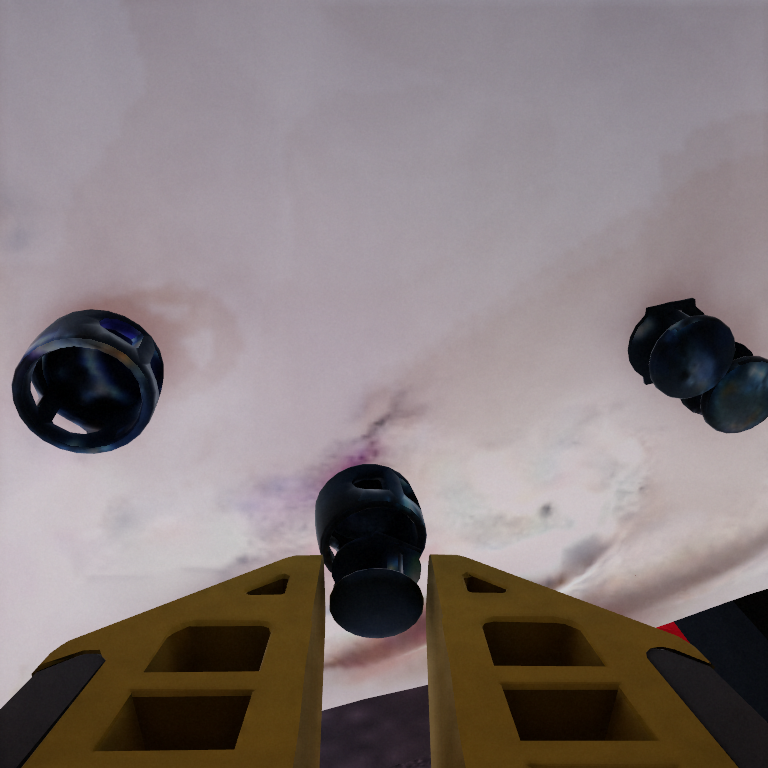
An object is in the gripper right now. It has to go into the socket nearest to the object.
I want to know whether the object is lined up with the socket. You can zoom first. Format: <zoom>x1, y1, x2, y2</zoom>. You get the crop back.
<zoom>280, 440, 480, 640</zoom>
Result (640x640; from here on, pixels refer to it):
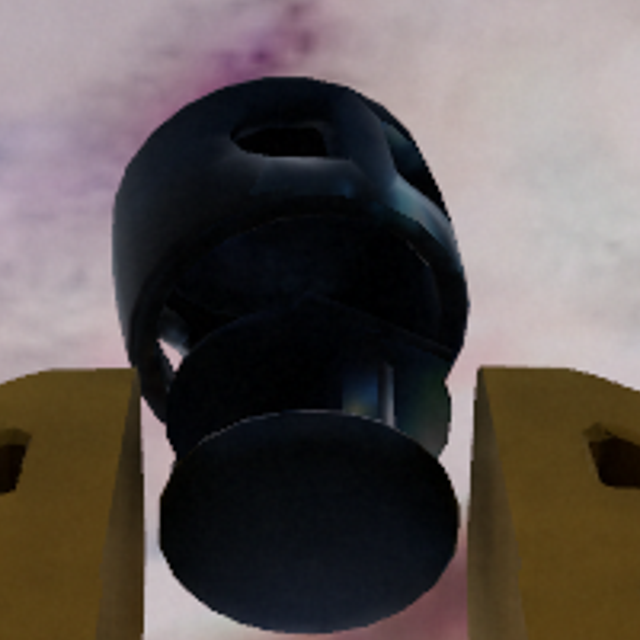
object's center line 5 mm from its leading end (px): (308, 492)
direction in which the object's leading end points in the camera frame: [-0.01, -0.52, 0.85]
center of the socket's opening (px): (302, 337)
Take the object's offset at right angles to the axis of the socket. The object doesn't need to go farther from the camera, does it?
No, it doesn't.
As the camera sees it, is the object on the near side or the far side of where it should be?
the far side
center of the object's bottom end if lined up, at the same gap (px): (308, 362)
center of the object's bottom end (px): (308, 405)
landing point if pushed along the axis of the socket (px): (302, 381)
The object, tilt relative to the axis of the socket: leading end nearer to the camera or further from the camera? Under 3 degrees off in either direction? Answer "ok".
nearer
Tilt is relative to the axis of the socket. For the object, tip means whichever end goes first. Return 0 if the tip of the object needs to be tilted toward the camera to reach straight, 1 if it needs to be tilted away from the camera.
1
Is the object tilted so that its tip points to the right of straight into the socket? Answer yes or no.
yes
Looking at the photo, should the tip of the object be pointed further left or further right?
It should be pointed further left.
